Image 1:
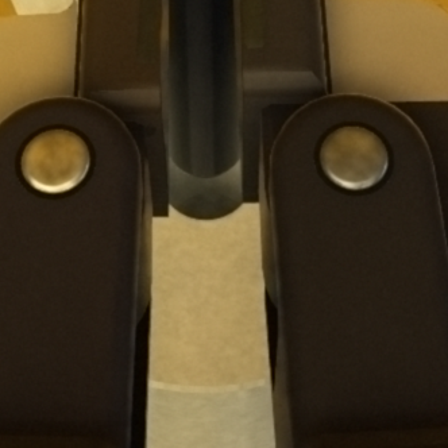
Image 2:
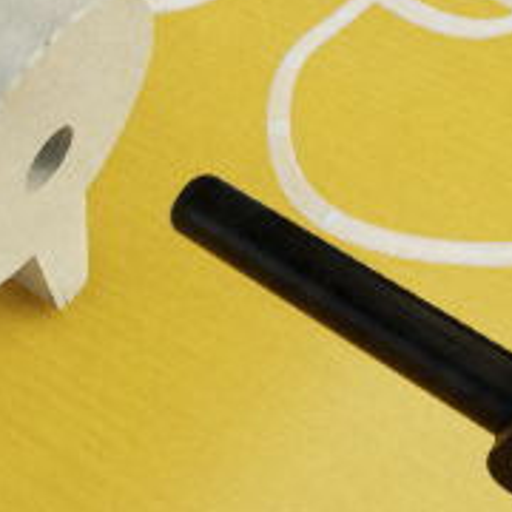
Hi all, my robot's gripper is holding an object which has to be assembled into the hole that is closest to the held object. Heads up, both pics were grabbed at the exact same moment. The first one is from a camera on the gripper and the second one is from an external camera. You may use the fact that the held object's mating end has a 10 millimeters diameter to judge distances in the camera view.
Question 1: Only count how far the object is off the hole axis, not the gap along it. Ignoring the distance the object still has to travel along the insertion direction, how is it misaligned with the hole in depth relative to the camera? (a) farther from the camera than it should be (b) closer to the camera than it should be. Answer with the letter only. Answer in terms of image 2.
b
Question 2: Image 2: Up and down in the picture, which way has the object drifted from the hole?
Up
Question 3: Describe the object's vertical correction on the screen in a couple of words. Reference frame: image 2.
Move it down
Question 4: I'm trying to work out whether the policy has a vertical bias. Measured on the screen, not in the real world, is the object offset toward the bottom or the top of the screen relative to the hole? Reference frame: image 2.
Top
